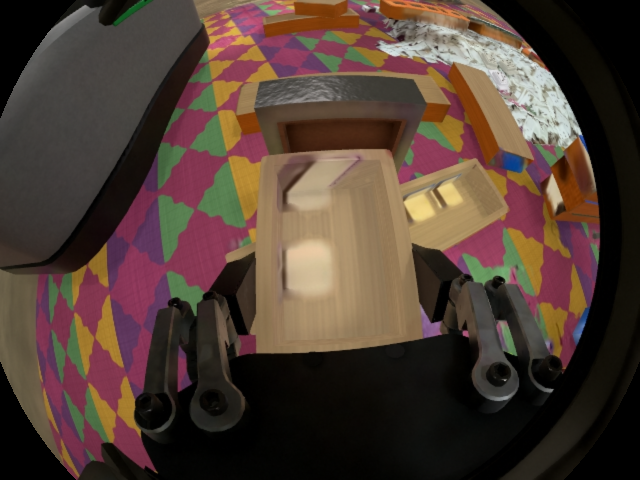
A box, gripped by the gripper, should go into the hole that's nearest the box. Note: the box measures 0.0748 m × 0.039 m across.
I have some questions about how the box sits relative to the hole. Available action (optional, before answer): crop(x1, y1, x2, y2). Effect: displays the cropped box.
crop(160, 50, 490, 380)
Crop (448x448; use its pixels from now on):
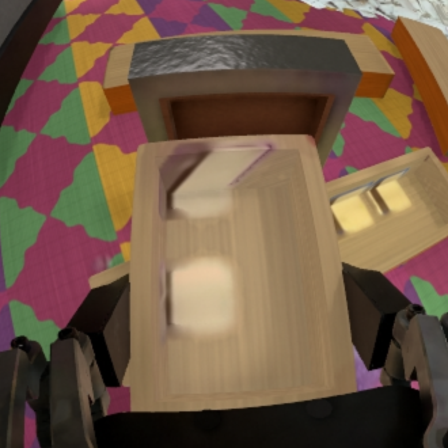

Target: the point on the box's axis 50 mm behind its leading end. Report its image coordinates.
(234, 265)

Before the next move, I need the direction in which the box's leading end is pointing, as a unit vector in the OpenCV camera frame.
[-0.05, -0.95, 0.32]

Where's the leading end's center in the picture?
(226, 162)

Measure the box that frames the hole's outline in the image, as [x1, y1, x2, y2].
[166, 96, 328, 153]

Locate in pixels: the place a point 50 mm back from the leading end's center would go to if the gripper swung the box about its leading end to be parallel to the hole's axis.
(234, 265)

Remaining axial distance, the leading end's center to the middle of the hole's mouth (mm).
28 mm

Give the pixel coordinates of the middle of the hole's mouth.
(247, 124)

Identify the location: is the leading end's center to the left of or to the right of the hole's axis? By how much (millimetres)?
left, 12 mm

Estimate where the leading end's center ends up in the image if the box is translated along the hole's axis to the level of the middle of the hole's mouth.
(222, 119)

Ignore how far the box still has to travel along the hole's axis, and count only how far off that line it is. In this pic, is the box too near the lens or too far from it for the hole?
Too near

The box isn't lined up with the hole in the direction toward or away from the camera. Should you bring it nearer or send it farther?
Farther

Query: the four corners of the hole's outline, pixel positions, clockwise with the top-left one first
(166, 100), (328, 96), (310, 148), (177, 153)
